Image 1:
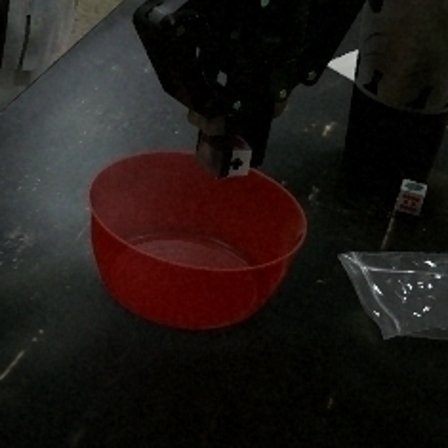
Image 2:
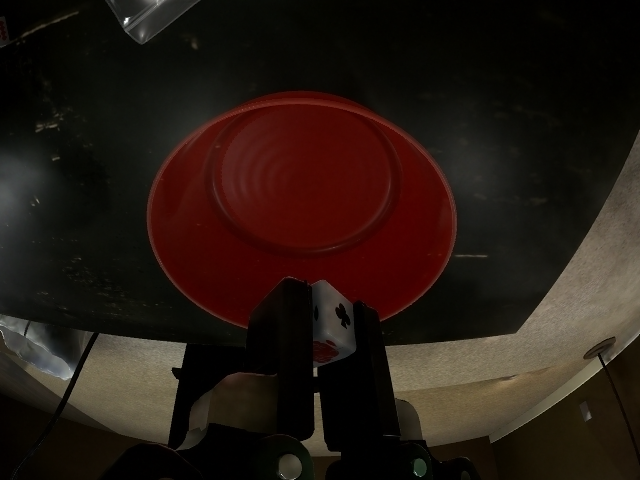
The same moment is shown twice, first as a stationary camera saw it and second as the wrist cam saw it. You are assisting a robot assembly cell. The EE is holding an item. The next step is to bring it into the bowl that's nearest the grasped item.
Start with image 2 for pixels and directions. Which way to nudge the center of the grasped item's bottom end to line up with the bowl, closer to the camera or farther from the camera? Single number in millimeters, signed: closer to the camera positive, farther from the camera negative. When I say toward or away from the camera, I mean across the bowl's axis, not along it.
-13
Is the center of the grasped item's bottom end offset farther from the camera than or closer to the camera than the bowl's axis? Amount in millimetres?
closer, 13 mm
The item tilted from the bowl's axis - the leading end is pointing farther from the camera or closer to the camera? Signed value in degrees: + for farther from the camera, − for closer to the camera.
0
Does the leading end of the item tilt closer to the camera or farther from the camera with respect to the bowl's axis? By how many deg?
0°
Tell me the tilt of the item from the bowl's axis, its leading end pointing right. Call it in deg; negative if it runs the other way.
-1
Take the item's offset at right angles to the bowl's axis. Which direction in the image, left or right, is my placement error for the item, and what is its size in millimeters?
Right, 6 mm
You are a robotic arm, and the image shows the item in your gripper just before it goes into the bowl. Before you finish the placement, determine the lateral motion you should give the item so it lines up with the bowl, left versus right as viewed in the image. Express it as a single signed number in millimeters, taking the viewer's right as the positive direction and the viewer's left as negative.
-6 mm
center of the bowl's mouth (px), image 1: (197, 205)
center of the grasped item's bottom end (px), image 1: (228, 168)
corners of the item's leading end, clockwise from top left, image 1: (208, 161), (236, 160), (248, 176), (219, 177)
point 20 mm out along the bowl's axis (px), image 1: (204, 173)
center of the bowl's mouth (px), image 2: (300, 256)
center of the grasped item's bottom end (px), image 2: (316, 302)
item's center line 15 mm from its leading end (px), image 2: (318, 349)
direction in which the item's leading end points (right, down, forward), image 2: [-0.03, -0.68, 0.73]
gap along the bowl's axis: 30 mm
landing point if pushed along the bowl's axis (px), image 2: (315, 230)
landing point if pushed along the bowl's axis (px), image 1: (218, 218)
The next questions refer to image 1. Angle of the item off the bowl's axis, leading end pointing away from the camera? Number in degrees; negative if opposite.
1
